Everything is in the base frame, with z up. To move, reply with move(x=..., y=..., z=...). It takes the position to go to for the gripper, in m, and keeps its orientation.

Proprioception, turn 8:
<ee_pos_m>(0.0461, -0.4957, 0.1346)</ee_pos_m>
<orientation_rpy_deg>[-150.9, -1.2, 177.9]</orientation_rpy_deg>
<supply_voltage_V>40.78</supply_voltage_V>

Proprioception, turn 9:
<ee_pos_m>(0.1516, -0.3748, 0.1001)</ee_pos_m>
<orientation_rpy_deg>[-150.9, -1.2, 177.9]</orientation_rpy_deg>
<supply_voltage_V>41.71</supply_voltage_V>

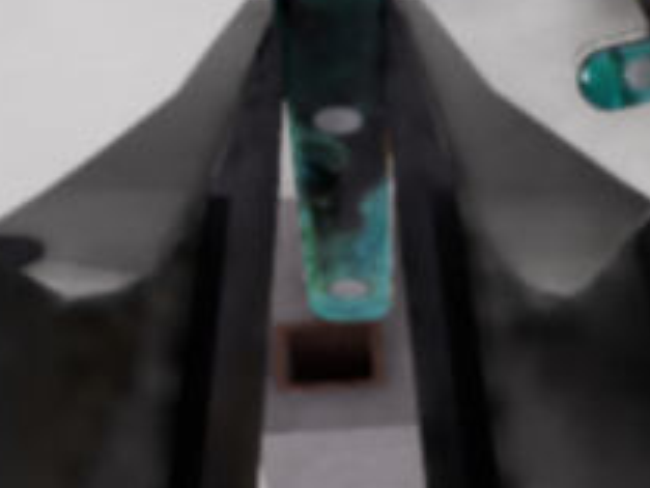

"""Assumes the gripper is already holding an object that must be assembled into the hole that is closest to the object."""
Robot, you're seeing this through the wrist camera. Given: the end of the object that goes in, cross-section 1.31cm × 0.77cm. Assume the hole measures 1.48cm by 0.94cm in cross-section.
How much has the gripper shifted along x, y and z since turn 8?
(0.1055, 0.1209, -0.0345)
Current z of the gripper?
0.1001
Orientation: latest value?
[-150.9, -1.2, 177.9]
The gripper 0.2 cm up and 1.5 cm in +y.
move(x=0.1516, y=-0.3598, z=0.1021)
